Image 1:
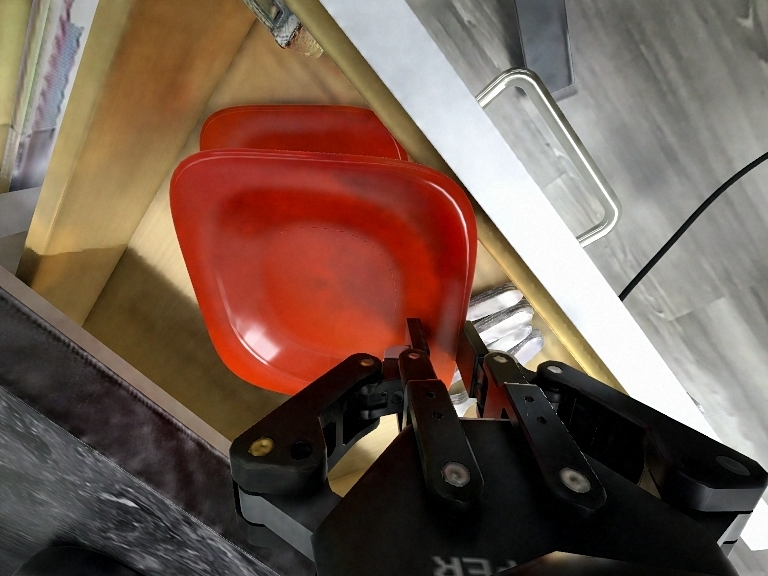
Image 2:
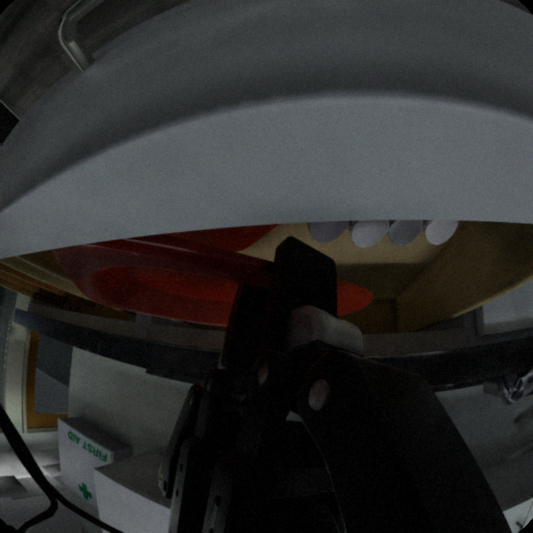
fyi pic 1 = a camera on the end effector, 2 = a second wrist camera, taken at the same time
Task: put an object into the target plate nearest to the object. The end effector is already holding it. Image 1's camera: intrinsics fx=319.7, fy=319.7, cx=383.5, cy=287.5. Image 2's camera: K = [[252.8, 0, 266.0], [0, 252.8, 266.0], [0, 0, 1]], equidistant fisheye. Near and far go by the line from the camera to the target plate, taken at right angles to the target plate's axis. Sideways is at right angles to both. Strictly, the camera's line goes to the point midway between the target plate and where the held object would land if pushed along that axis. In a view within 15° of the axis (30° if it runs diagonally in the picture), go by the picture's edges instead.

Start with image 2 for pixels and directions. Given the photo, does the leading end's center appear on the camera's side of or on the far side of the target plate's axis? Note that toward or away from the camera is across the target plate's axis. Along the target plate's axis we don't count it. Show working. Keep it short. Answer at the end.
Image 2: leading end at (203, 282), target plate at (187, 209)
Image 1: leading end at (327, 293), target plate at (303, 225)
Let g be the gap along the axis, d the offset away from image 2's camera, and s the offset to the right in image 2
s ≈ 20.9 mm
In image 2 it looks 38.7 mm out along the axis: 0.86 g + 0.51 d - 0.03 s = 38.7
In image 1 it looks 12.4 mm out along the axis: 0.53 g + 0.77 d + 0.37 s = 12.4
Solving: g = 71.2 mm, d = -42.9 mm
Answer: Camera's side
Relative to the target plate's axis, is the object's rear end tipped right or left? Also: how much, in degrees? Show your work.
Leading end at (203, 282)
10 mm back along its center line: (201, 299)
If it were straight, that would be at (201, 299)
The difference has a component of 0.4 px right
At about 1.75 px/mm, that's 0.4 / 1.75 = 0.2 mm
Its rear end leans asin(0.2 / 10) = 1° that way, so its leading end points left
Answer: 1° right
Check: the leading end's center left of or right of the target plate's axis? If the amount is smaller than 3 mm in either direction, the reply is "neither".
Right
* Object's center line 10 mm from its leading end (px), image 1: (320, 303)
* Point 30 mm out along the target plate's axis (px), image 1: (284, 239)
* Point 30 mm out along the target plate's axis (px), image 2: (179, 241)
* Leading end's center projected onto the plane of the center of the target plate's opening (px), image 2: (220, 184)
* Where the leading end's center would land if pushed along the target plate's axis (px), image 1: (362, 247)
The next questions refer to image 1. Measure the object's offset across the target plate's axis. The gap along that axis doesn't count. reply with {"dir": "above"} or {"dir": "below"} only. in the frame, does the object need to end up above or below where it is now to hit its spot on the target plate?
{"dir": "above"}
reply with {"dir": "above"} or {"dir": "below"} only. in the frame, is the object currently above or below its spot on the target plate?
{"dir": "below"}
